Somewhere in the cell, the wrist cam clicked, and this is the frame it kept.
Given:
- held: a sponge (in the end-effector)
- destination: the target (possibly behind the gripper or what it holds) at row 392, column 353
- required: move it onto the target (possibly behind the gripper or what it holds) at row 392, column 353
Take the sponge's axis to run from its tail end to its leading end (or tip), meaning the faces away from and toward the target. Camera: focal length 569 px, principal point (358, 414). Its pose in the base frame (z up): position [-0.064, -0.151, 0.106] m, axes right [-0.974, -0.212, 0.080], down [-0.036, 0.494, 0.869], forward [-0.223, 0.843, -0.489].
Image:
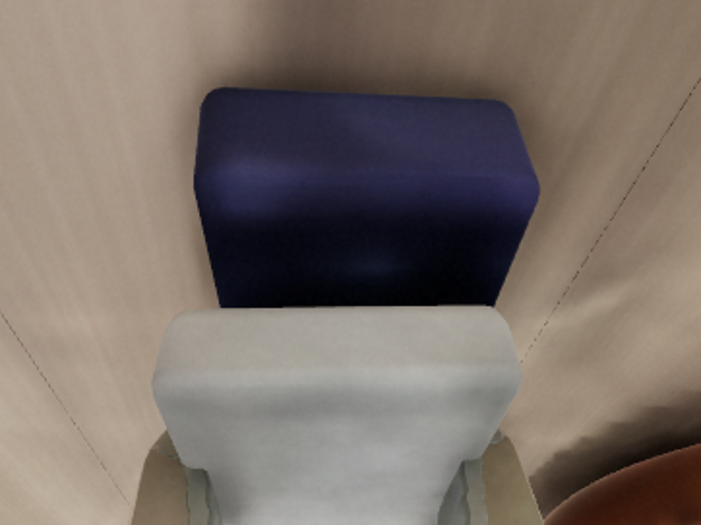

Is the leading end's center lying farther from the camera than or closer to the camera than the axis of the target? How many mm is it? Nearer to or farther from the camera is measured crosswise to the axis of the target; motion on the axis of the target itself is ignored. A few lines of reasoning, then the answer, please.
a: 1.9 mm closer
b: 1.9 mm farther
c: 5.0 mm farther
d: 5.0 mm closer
Leading end at (333, 422), target at (353, 392)
Gap along the axis ≈ 11.3 mm
Pushed straight on, it lands at (331, 383)
Its miss has a component of 10.1 px closer to the camera
Scale that way ≈ 2.03 px/mm
Offset = 10.1 / 2.03 = 5.0 mm
Final answer: d
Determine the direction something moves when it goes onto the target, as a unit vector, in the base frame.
[0.00, 0.00, -1.00]
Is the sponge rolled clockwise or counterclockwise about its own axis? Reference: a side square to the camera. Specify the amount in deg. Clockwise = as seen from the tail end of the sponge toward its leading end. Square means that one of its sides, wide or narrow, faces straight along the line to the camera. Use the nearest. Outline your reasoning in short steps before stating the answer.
Across its leading end, its midline runs from (219, 426) to (443, 418)
Square to the camera, that would run from (220, 430) to (444, 414)
So it's rolled about 4° clockwise
Final answer: clockwise, 4 degrees
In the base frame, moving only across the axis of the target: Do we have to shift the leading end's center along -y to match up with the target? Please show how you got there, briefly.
Move right ≈ 5.6 mm, along [-0.97, -0.23, 0.00]
Move farther from the camera ≈ 5.0 mm, along [-0.23, 0.97, 0.00]
y: 5.6 × -0.23 + 5.0 × 0.97 = 3.6 mm
Final answer: no
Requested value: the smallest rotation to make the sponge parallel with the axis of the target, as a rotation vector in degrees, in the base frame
[-1, 0, 0]
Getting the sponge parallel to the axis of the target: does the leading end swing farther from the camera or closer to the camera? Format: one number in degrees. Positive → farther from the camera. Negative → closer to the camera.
-1
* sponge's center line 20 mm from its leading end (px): (338, 497)
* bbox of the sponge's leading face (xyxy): [183, 298, 491, 496]
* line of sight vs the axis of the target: 58 degrees
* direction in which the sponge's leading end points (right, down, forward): [-0.08, -0.86, 0.50]
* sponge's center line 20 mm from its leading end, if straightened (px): (338, 498)
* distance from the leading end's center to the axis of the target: 7.5 mm
